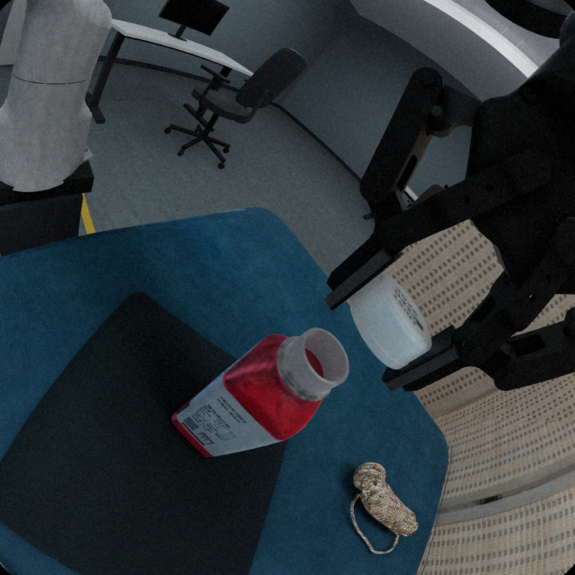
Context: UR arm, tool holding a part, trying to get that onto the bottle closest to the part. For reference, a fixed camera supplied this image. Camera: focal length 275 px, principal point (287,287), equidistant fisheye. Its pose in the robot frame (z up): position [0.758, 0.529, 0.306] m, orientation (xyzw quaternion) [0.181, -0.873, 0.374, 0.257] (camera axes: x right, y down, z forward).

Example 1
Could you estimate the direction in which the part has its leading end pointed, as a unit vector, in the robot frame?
[0.06, 0.08, -0.99]
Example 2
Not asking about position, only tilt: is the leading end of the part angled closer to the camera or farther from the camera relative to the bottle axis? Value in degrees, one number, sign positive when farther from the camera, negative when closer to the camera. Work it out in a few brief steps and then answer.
If it were straight, the part would be seen about 64° from end-on
It's seen about 69° from end-on
Its tail end leans 69 - 64 = 5° farther from the camera, so its leading end points closer to the camera
Answer: -5
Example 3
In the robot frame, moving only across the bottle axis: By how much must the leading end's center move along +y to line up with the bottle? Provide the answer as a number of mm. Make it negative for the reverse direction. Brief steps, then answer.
Move down in the image ≈ -3.0 mm, along [-0.72, 0.69, 0.00]
Move farther from the camera ≈ 2.4 mm, along [-0.69, -0.72, 0.00]
y: -3.0 × 0.69 + 2.4 × -0.72 = -3.8 mm
Answer: -3.8
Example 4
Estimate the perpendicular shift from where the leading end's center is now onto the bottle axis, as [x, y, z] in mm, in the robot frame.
[0.5, -3.8, 0.0]
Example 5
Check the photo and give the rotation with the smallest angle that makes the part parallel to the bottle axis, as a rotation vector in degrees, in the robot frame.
[-5, 4, 0]
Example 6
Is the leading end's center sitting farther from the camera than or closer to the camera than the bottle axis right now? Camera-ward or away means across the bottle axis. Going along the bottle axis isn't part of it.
Closer
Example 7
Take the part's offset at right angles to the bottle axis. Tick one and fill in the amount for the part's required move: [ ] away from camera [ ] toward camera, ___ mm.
Away from camera, 2.4 mm
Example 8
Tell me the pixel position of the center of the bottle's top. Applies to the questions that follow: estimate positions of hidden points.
(327,355)
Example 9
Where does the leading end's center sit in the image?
(378,330)
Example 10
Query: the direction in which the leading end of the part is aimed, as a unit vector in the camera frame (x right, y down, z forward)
[-0.64, 0.58, 0.50]
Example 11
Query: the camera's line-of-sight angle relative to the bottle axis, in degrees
52
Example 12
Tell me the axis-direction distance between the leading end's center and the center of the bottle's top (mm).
34.4
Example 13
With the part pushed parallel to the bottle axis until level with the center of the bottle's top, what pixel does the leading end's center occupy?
(327,361)
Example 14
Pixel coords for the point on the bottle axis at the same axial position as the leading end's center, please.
(376,323)
